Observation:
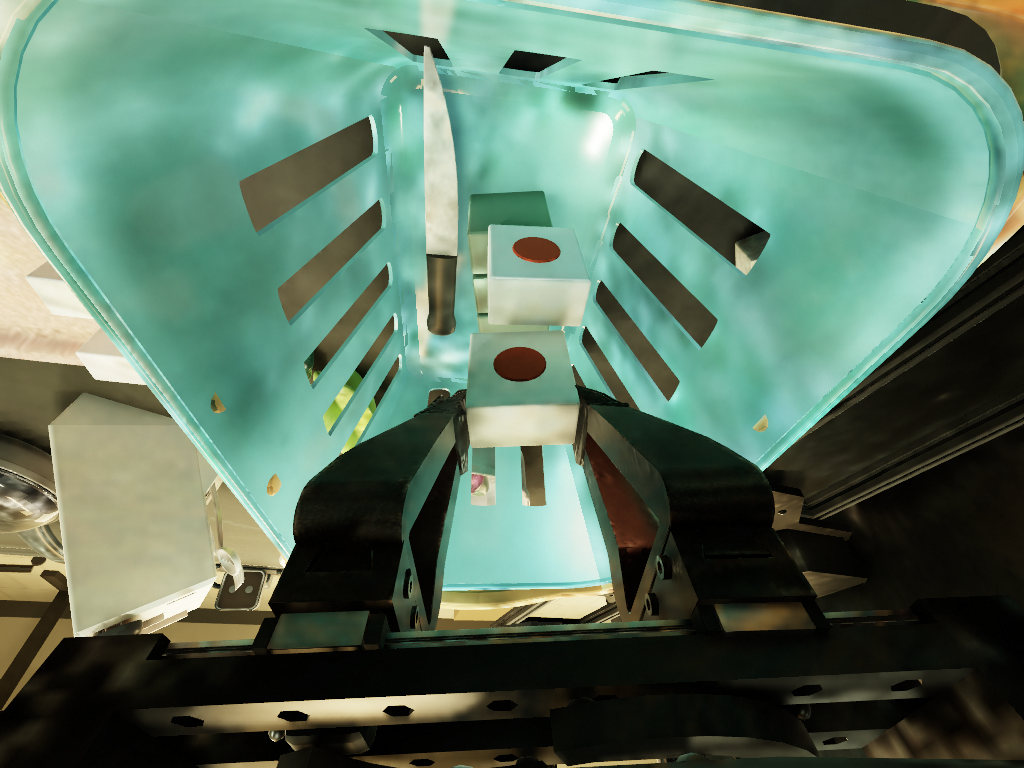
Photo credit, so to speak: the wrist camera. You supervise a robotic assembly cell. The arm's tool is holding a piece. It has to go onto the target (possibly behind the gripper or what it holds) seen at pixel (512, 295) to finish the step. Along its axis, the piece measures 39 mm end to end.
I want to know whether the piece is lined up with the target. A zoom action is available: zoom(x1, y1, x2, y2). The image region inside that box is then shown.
zoom(390, 250, 630, 490)
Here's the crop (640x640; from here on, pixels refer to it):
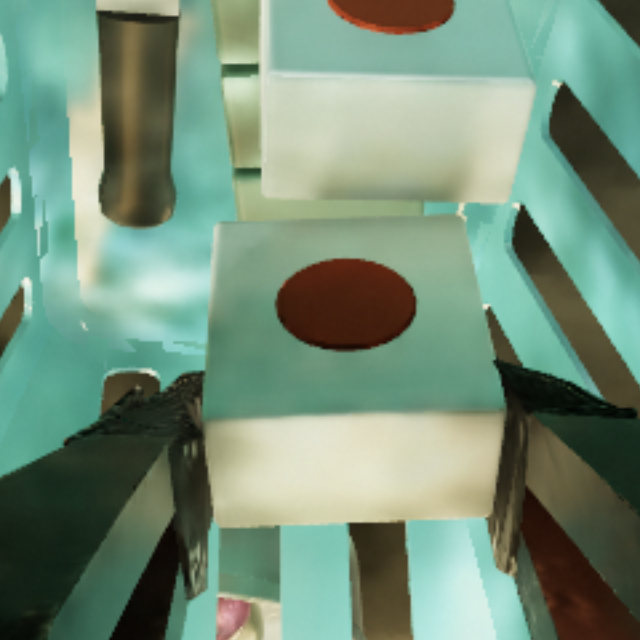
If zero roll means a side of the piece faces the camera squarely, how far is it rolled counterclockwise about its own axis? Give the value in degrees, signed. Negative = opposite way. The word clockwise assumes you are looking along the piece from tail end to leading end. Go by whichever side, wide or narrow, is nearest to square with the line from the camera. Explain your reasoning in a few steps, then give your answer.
Across its leading end, its midline runs from (219,275) to (458,267)
Square to the camera, that would run from (219,280) to (458,261)
So it's rolled about 3° clockwise
Answer: -3
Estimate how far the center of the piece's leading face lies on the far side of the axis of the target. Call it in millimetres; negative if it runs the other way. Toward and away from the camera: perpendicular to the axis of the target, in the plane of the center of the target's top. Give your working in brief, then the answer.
Leading end at (339,271), target at (327,120)
Gap along the axis ≈ 40.8 mm
Pushed straight on, it lands at (325,110)
Its miss has a component of 10.1 px toward the camera
Scale that way ≈ 4.87 px/mm
Offset = 10.1 / 4.87 = 2.1 mm
Answer: -2.1
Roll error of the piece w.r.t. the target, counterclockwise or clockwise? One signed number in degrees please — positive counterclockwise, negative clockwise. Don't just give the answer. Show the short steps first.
Across its leading end, its midline runs from (219,275) to (458,267)
Matched to the target, that would run from (219,277) to (458,265)
So it's rolled about 1° clockwise
Answer: -1
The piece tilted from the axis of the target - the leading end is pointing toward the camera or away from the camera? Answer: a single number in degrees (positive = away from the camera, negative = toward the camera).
4
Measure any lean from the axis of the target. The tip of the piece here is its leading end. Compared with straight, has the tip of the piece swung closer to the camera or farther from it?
farther
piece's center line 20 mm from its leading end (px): (346,364)
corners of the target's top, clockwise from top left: (218,76), (432,64), (428,161), (230,172)
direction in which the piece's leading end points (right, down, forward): [-0.04, -0.68, 0.73]
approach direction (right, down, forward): [-0.05, -0.73, 0.68]
